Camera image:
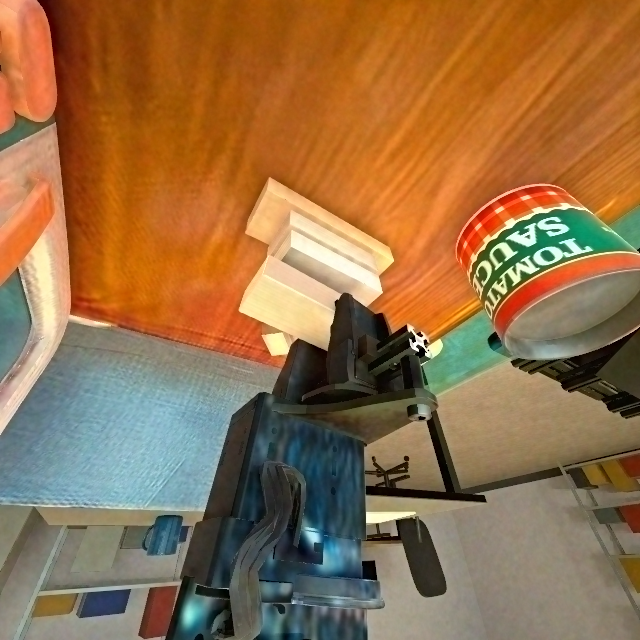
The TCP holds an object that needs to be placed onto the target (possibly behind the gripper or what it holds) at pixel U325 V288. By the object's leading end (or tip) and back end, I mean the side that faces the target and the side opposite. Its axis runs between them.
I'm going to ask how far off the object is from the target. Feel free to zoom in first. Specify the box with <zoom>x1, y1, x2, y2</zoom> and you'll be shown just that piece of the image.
<zoom>190, 190, 430, 430</zoom>
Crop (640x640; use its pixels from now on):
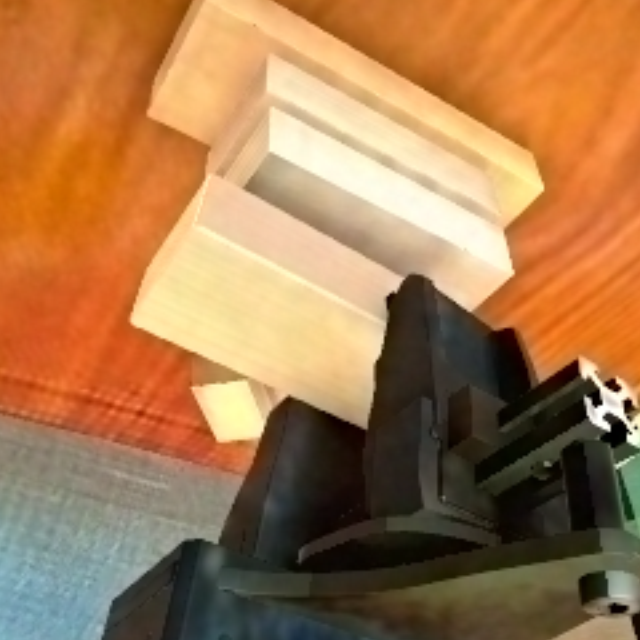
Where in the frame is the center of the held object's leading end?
(314, 294)
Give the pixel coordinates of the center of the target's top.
(361, 263)
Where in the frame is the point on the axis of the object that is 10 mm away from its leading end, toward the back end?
(309, 331)
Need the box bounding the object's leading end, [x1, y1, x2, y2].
[145, 169, 480, 389]
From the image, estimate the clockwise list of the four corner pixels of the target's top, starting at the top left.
(268, 148), (517, 274), (431, 350), (197, 252)
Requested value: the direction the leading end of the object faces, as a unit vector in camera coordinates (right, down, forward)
[0.07, -0.75, 0.66]
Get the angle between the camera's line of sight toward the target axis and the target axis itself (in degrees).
44
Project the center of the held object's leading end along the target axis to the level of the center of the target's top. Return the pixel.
(314, 260)
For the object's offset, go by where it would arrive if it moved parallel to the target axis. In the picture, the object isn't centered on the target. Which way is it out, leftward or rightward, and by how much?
Leftward, 10 mm
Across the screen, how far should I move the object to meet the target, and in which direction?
10 mm to the right
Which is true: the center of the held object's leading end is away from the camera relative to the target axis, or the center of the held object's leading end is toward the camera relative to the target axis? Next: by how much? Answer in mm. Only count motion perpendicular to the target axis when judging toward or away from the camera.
1 mm toward
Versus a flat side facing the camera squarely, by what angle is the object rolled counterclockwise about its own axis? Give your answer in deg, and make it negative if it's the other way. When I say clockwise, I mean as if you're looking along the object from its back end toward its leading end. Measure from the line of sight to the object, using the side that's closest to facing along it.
-26
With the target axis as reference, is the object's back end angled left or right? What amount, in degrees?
6° left
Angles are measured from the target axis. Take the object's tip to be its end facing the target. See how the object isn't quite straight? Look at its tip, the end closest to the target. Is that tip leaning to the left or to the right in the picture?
Right
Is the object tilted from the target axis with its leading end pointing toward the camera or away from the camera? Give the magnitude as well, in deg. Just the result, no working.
1° away
